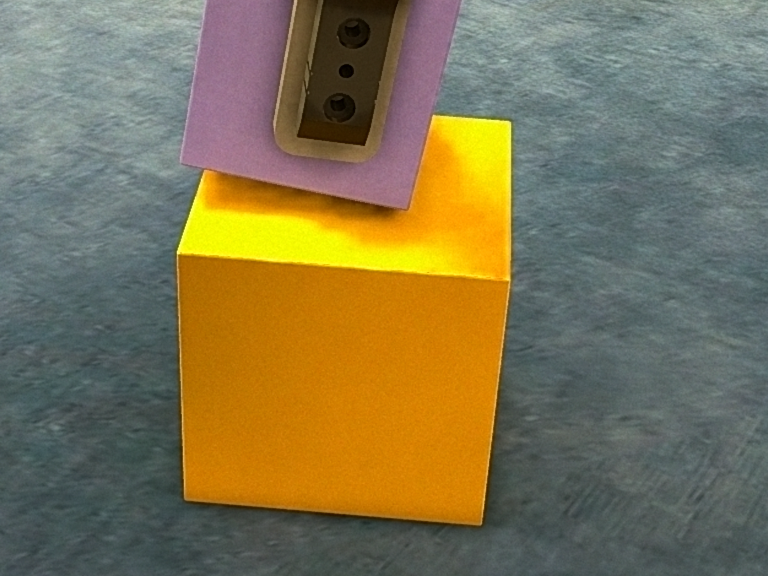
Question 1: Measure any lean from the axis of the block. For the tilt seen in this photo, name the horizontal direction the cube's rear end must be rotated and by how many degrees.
Left, 9°

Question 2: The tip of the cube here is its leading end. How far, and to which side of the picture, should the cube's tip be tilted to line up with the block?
9° to the right

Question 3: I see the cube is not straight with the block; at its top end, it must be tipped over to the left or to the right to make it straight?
It must be tipped to the left.

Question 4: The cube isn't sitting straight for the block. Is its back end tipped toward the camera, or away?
Away

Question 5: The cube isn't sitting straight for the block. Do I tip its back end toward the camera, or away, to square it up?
Toward

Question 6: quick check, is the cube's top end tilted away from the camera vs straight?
yes

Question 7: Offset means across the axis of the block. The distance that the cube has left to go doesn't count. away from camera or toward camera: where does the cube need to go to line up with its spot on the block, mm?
toward camera, 8 mm

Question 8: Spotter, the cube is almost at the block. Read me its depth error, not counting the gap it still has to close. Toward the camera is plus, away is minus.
-8 mm

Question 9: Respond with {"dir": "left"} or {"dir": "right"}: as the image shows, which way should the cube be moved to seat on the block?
{"dir": "right"}

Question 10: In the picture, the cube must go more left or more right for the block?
More right

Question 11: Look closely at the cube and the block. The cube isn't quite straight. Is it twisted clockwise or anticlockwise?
anticlockwise

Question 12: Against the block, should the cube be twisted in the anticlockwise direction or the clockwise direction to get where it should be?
clockwise

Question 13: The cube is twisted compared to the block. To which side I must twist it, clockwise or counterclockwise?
Clockwise
